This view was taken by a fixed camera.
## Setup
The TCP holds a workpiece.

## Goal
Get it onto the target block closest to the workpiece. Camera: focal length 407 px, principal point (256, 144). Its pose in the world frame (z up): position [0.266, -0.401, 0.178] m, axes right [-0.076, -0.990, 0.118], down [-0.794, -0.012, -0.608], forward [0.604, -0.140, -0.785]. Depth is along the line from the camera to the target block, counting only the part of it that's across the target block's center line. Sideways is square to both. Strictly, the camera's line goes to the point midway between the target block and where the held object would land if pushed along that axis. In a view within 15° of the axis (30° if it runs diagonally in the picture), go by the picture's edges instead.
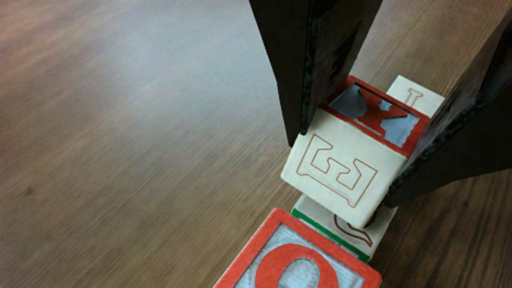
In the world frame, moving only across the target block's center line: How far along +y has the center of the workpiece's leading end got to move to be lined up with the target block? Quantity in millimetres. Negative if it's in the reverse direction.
-6

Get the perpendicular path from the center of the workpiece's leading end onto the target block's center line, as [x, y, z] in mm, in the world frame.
[-4.6, -5.8, 0.0]

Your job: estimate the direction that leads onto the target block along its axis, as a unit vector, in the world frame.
[0.00, 0.00, -1.00]

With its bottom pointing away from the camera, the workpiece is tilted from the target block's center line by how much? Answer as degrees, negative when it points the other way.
-16.0

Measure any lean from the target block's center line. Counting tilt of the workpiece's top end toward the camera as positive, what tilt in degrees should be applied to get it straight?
16.0°

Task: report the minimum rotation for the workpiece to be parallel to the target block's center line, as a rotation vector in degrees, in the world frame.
[-10, -12, 0]

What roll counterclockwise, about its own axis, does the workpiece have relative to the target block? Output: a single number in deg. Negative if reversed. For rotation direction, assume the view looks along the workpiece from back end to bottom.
-1.4

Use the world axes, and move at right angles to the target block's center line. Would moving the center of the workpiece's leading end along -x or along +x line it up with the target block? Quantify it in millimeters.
5 mm -x
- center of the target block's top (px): (350, 199)
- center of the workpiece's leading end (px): (335, 181)
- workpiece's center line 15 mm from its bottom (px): (354, 148)
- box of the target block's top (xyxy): [292, 150, 405, 258]
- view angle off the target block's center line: 35.7 deg
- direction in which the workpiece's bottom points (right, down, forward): [-0.27, 0.75, 0.60]
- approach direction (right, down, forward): [-0.12, 0.61, 0.78]
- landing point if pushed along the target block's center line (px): (332, 188)
